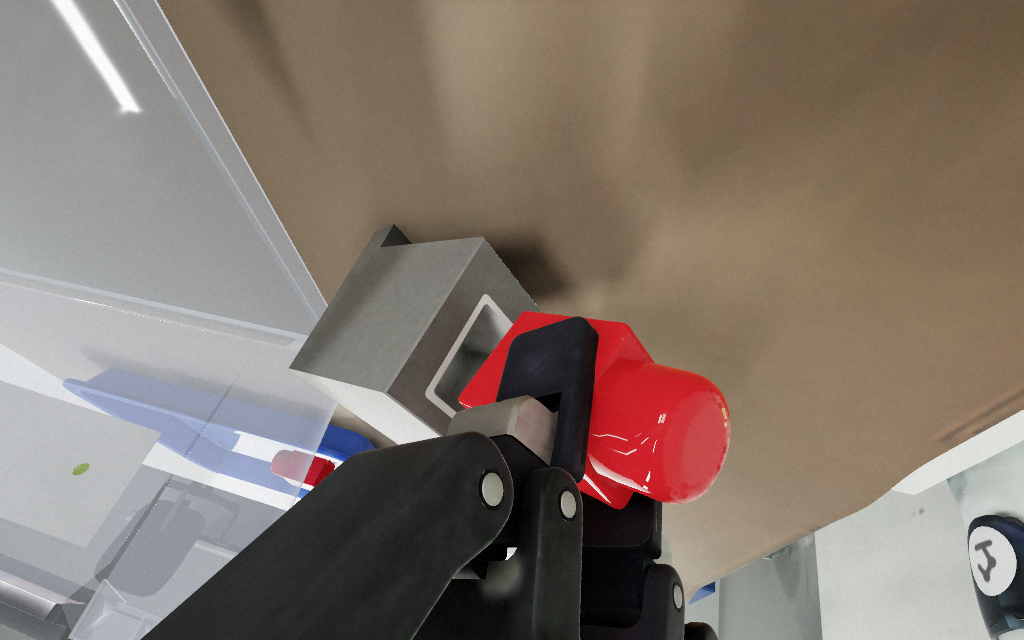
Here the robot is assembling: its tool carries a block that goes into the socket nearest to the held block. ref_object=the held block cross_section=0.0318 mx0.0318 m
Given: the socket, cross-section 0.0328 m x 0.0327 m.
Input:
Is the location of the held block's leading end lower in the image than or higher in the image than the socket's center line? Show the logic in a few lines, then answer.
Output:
Leading end at [523, 386], socket at [490, 374]
Gap along the axis ≈ 17.7 mm
Pushed straight in, it lands at [481, 379]
Its miss has a component of 5.9 px down in the image
Scale that way ≈ 3.21 px/mm
Offset = 5.9 / 3.21 = 1.8 mm
So: Lower

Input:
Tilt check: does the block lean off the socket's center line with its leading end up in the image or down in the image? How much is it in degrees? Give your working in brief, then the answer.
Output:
Leading end at [523, 386]
50 mm back along its center line: [673, 435]
If it were straight, that would be at [696, 418]
The difference has a component of 20.1 px down in the image
At about 4.79 px/mm, that's 20.1 / 4.79 = 4.2 mm
Its back end leans asin(4.2 / 50) = 5° that way, so its leading end points up in the image
So: Up, 5°

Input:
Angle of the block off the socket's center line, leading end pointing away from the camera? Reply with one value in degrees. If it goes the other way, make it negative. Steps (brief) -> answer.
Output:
If it were straight, the block would be seen about 49° from end-on
It's seen about 40° from end-on
Its back end leans 49 - 40 = 9° toward the camera, so its leading end points away from the camera
So: +9

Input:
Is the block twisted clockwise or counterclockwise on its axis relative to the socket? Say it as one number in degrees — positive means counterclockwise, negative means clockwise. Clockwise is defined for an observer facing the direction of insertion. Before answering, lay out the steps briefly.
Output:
Across its leading end, its midline runs from [491, 432] to [553, 344]
Matched to the socket, that would run from [493, 434] to [552, 342]
So it's rolled about 3° clockwise
So: -3

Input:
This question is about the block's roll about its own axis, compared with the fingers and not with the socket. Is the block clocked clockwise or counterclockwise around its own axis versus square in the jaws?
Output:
Clockwise

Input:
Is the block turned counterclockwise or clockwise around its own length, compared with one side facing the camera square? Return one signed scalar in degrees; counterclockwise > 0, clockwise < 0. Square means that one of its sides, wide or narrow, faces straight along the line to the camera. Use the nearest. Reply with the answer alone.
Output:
-23

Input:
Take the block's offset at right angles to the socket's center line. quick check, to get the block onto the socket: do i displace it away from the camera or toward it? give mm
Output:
away from the camera, 3.7 mm

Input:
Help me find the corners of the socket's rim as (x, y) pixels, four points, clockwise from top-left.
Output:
[485, 302], [537, 360], [495, 444], [432, 392]

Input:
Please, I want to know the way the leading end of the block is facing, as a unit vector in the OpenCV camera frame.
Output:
[-0.60, -0.09, 0.80]
